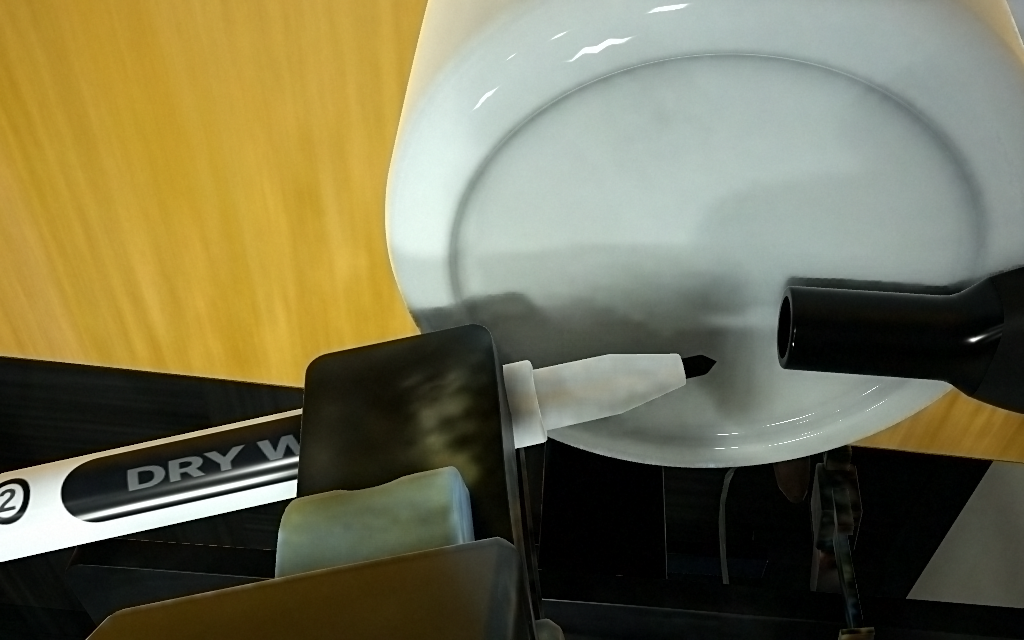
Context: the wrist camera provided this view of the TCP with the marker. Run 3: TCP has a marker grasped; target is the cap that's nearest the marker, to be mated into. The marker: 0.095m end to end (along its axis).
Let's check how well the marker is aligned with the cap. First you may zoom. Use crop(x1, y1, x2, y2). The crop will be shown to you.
crop(450, 140, 830, 520)
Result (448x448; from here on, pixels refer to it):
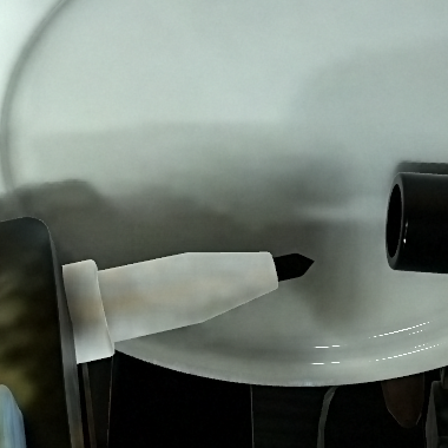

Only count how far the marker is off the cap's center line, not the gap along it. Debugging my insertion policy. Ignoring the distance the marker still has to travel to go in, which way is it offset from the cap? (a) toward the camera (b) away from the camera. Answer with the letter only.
a

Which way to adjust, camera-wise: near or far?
Far.

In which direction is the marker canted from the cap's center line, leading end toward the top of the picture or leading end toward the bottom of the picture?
up

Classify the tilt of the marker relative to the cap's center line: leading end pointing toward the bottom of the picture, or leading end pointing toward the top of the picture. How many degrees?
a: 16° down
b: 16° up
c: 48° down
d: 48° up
b

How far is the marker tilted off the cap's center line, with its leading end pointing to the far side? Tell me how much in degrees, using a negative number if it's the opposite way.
1
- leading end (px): (314,261)
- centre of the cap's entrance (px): (394,220)
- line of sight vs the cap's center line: 79°
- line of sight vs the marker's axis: 82°
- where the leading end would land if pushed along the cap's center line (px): (397,266)
